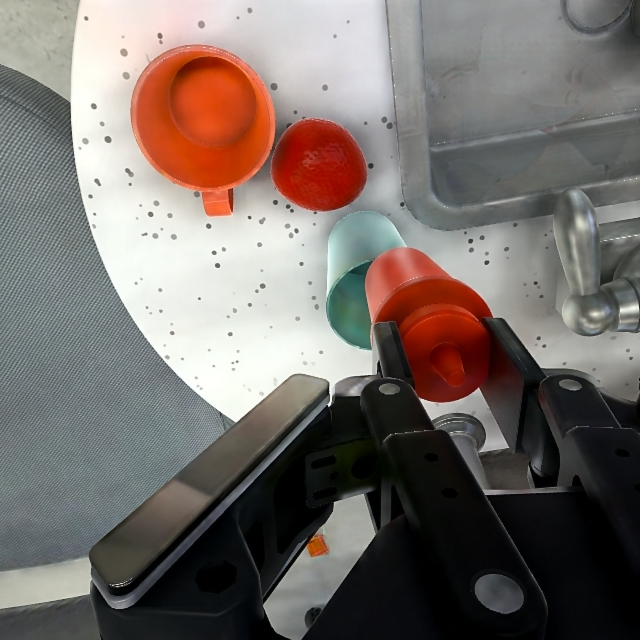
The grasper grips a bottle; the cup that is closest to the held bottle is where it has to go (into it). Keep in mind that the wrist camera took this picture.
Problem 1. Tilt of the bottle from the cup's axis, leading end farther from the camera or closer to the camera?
farther
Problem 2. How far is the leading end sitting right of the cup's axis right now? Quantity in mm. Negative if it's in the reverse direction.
12
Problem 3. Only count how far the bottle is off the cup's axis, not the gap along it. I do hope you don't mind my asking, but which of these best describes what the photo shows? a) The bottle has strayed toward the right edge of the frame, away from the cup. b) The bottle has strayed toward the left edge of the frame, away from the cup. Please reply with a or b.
a
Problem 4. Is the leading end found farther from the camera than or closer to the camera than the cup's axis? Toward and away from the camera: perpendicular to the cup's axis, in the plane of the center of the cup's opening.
closer
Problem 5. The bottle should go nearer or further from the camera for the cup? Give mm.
Further, 12 mm.
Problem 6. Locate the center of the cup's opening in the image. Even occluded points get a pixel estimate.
(380, 306)
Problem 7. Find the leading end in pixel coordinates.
(401, 282)
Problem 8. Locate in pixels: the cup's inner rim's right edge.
(430, 291)
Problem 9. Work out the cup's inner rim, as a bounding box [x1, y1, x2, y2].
[328, 260, 430, 348]
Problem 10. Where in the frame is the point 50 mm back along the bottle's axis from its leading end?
(420, 316)
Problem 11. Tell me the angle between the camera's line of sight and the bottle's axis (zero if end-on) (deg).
16°
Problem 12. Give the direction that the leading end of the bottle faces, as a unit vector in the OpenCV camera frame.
[0.00, -0.29, 0.96]
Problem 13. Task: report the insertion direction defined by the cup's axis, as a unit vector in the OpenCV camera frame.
[-0.05, -0.53, 0.85]
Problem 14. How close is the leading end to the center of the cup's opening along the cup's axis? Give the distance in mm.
5 mm
